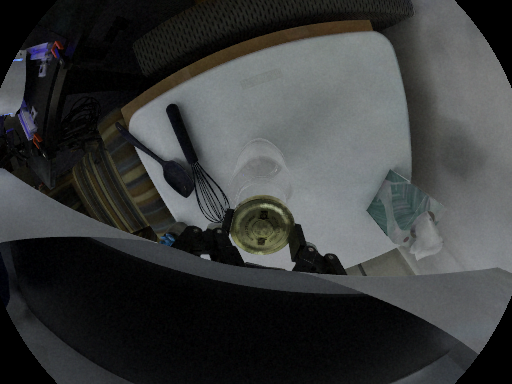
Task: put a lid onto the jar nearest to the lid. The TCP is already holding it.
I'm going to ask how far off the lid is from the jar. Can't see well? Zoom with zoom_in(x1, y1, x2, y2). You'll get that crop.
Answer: zoom_in(220, 140, 340, 260)
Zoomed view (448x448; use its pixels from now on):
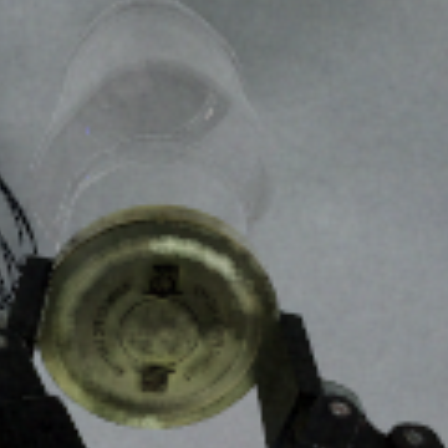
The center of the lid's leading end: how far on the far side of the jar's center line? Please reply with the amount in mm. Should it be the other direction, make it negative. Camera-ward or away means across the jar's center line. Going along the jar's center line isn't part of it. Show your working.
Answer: Leading end at (156, 314), jar at (155, 247)
Gap along the axis ≈ 21.6 mm
Pushed straight on, it lands at (155, 271)
Its miss has a component of 24.1 px away from the camera
Scale that way ≈ 2.82 px/mm
Offset = 24.1 / 2.82 = 8.5 mm
Answer: 8.5
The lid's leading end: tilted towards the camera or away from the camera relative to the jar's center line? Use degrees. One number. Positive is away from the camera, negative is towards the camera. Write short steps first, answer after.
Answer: If it were straight, the lid would be seen about 36° from end-on
It's seen about 29° from end-on
Its rear end leans 36 - 29 = 7° towards the camera, so its leading end points away from the camera
Answer: 7
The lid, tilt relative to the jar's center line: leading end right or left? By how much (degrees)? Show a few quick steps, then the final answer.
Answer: Leading end at (156, 314)
10 mm back along its center line: (158, 332)
If it were straight, that would be at (157, 336)
The difference has a component of 0.9 px right
At about 3.77 px/mm, that's 0.9 / 3.77 = 0.2 mm
Its rear end leans asin(0.2 / 10) = 1° that way, so its leading end points left
Answer: Left, 1 degree
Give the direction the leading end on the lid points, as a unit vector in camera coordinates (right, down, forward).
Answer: [-0.01, -0.33, 0.94]
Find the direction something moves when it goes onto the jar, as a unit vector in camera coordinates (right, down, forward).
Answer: [0.01, -0.45, 0.89]
